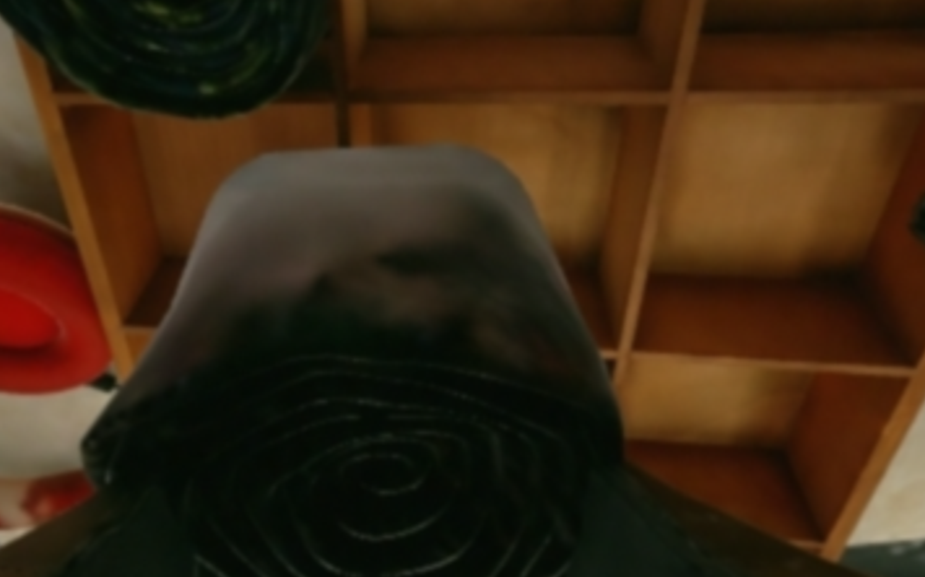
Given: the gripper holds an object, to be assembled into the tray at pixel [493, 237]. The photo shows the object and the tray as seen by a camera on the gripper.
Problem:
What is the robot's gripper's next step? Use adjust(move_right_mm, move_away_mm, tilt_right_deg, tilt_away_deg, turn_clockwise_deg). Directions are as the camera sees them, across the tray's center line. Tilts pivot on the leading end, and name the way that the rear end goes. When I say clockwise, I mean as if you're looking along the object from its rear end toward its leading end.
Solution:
adjust(32.2, 3.7, -7, 1, 0)
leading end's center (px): (368,294)
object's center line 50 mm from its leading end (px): (371,443)
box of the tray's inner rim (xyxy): [347, 101, 669, 351]
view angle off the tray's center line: 32°
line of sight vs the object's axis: 36°
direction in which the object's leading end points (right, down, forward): [0.03, -0.56, 0.83]
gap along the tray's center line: 3.71 cm
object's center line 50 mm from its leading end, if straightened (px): (339,444)
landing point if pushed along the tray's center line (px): (383,219)
